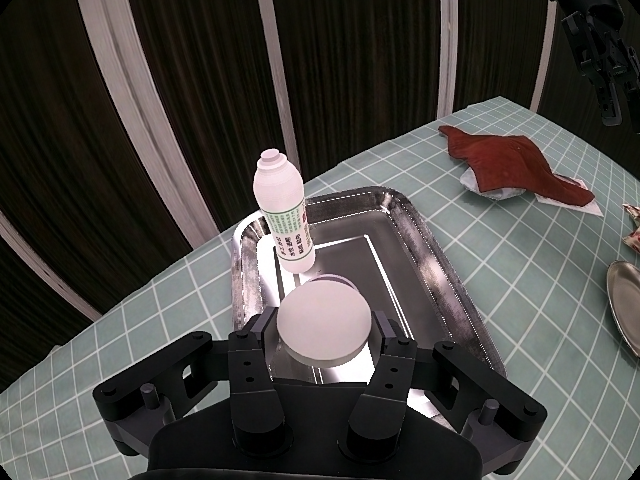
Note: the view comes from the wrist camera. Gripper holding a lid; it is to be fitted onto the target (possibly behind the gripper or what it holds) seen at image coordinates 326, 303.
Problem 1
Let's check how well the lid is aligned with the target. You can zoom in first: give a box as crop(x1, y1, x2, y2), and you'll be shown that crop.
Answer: crop(210, 200, 440, 430)
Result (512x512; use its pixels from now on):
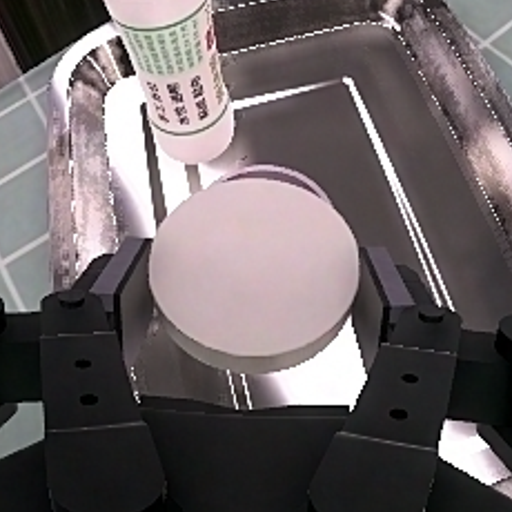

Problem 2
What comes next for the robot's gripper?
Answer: Swing the lid's back end 7° left and 7° to the near side, pivoting on its leading end. Move the lid 4.4 mm right and 19.9 mm to the far side. Then slide it straight on.

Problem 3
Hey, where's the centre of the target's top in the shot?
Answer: (259, 229)

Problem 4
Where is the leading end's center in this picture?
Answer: (253, 281)

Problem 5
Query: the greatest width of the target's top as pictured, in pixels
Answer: 155

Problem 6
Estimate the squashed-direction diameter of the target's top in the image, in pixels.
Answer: 135

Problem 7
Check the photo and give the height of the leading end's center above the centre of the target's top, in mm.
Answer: 9.4

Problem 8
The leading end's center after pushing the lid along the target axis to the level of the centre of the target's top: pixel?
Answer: (256, 294)

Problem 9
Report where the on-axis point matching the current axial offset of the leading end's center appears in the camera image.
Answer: (256, 214)

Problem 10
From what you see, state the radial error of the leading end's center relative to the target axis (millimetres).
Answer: 20.4

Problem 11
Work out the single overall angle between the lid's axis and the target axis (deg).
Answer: 10
